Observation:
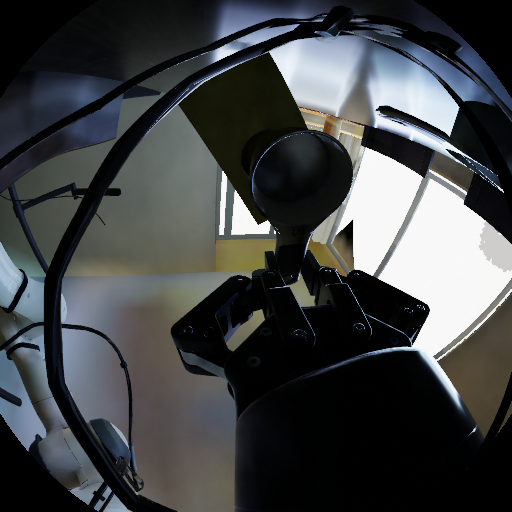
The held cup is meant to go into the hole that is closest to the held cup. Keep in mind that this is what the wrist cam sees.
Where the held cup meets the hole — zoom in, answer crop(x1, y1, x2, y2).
crop(220, 60, 380, 220)
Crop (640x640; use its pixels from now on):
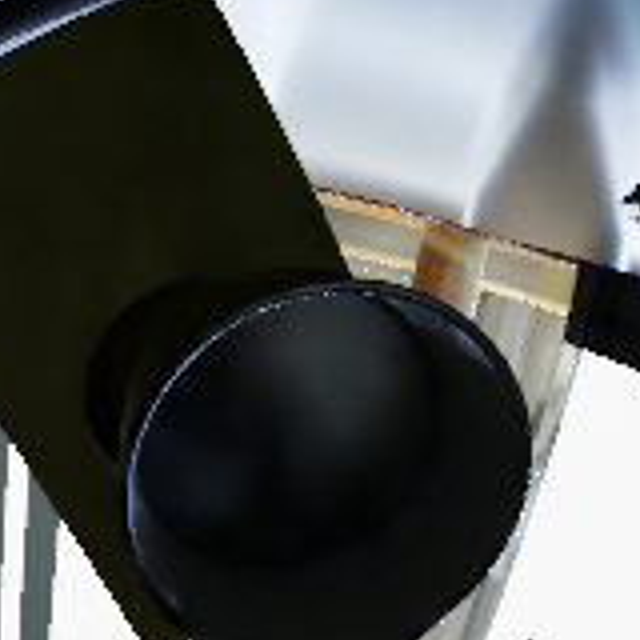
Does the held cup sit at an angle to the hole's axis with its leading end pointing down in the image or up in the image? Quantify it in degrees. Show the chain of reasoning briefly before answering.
Leading end at [287, 425]
20 mm back along its center line: [323, 473]
If it were straight, that would be at [323, 462]
The difference has a component of 11.6 px down in the image
At about 6.15 px/mm, that's 11.6 / 6.15 = 1.9 mm
Its back end leans asin(1.9 / 20) = 5° that way, so its leading end points up in the image
So: Up, 5 degrees
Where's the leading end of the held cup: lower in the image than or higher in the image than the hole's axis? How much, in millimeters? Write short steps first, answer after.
Leading end at [287, 425], hole at [212, 398]
Gap along the axis ≈ 66.3 mm
Pushed straight in, it lands at [211, 351]
Its miss has a component of 46.5 px up in the image
Scale that way ≈ 3.85 px/mm
Offset = 46.5 / 3.85 = 12.1 mm
So: Higher, 12.1 mm
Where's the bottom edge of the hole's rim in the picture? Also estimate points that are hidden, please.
[207, 513]
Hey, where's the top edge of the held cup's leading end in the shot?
[302, 266]
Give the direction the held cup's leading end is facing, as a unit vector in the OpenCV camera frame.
[-0.13, -0.72, 0.69]
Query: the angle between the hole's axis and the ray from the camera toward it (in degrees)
18 degrees
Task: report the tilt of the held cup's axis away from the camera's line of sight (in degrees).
27 degrees
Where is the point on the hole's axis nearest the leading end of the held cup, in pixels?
[285, 489]
